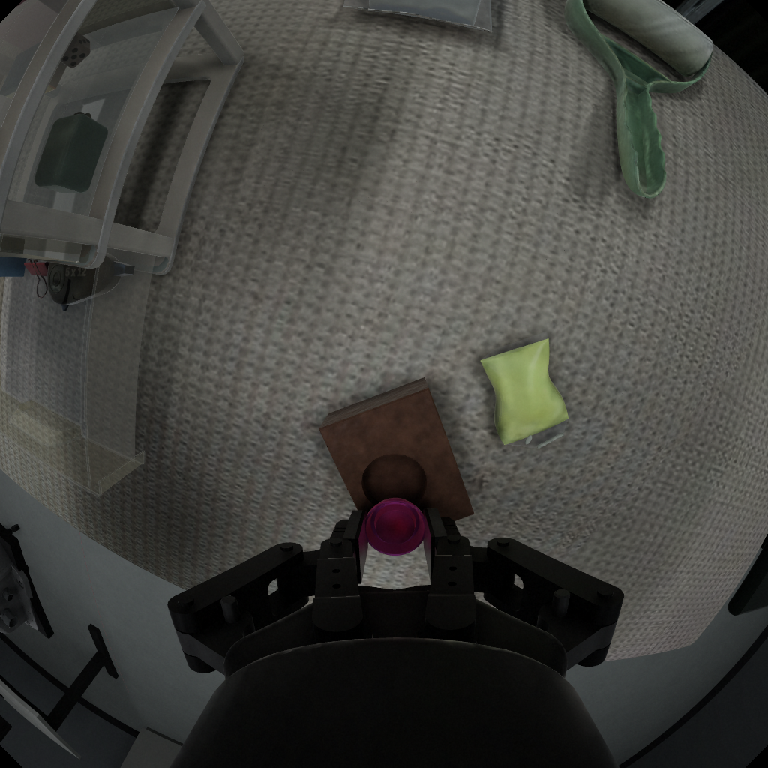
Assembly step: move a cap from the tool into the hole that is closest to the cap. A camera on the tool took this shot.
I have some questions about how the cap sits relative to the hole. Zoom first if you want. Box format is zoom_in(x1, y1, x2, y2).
zoom_in(330, 420, 510, 600)
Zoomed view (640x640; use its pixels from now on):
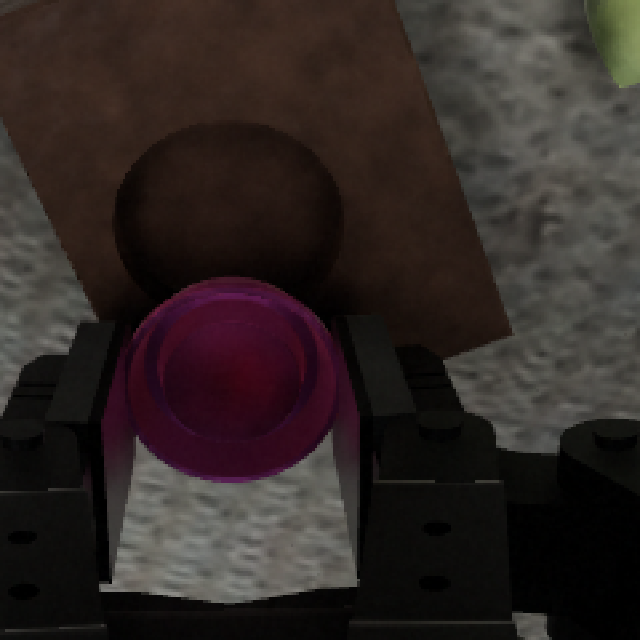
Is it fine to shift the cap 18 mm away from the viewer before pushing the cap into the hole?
Not yet. That move goes the wrong way. Tilt the cap's rear end 9 deg away from the viewer, pivoting on its leading end. Shift the cap 18 mm toward the viewer. Then push it straight in.
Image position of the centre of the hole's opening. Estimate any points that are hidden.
(228, 226)
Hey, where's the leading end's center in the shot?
(231, 357)
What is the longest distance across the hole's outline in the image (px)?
231 px
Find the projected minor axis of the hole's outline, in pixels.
203 px
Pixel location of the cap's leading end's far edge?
(229, 436)
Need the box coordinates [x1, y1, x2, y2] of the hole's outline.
[113, 120, 344, 324]
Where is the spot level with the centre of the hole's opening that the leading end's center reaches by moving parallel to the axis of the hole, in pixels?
(232, 332)
